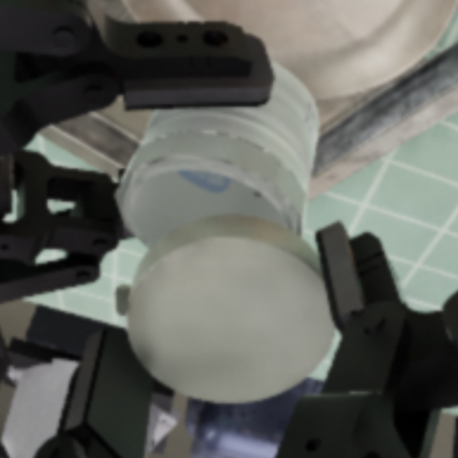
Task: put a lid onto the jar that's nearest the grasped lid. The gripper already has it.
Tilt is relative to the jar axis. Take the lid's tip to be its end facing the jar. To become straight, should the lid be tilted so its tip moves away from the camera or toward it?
It should be tilted so its tip moves toward the camera.
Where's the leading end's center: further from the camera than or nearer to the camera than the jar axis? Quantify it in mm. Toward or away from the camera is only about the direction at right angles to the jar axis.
11.4 mm further
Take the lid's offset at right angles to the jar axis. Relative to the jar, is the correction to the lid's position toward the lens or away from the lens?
Toward the lens
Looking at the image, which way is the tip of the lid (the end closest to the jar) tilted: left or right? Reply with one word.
left
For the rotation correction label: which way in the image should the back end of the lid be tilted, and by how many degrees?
Left, 8°
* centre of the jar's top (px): [206, 226]
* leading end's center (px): [223, 301]
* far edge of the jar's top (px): [195, 271]
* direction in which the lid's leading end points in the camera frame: [0.00, -0.61, 0.79]
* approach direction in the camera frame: [0.23, -0.85, 0.47]
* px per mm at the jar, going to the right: 3.8
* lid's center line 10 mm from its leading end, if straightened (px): [214, 334]
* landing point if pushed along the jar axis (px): [234, 259]
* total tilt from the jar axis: 26°
